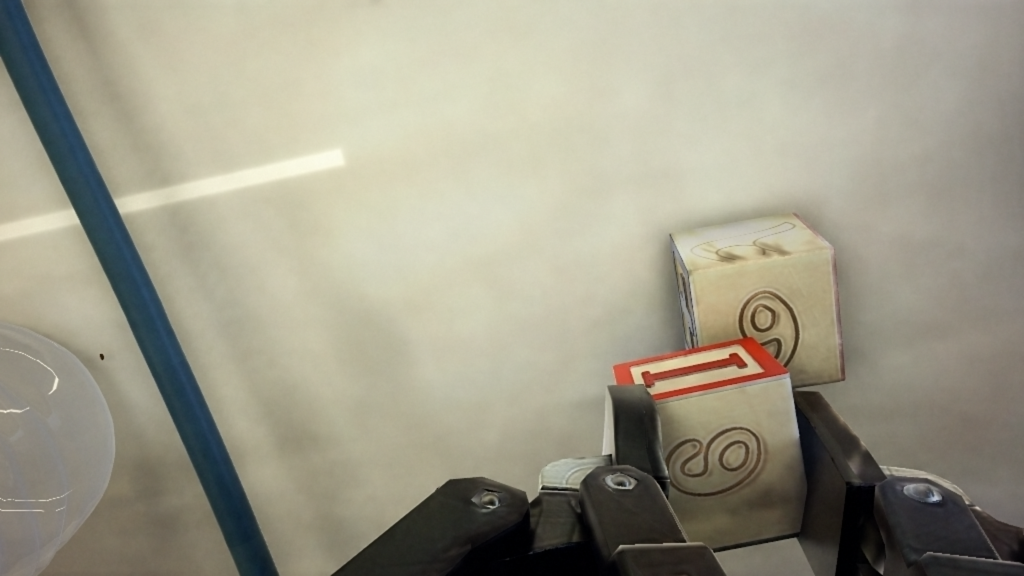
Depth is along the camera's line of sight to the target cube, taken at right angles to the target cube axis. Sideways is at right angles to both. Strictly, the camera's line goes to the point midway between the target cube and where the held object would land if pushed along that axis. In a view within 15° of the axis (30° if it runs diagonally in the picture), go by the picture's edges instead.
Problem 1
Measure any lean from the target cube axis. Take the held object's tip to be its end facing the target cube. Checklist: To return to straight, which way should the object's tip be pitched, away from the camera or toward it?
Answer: The tip should be pitched 7° toward the camera.

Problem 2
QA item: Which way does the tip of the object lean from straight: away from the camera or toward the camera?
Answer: The tip leans 7° away from the camera.

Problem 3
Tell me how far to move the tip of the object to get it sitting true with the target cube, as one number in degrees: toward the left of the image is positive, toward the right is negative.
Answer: -4°

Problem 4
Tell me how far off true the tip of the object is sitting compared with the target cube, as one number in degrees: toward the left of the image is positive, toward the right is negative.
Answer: 4°

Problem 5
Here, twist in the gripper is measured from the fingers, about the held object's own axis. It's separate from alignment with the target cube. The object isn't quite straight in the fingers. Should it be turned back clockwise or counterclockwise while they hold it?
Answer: It should be turned back clockwise, 13 degrees.

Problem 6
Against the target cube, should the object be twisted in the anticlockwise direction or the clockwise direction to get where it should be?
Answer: clockwise

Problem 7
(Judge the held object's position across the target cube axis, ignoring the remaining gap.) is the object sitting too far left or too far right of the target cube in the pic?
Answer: too far left

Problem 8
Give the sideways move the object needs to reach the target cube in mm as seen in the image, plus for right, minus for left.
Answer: +22 mm

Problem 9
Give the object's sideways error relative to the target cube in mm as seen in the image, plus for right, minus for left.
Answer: -22 mm

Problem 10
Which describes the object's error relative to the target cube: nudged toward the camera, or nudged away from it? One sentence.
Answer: It's nudged away from the camera.

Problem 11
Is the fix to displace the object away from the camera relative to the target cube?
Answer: No
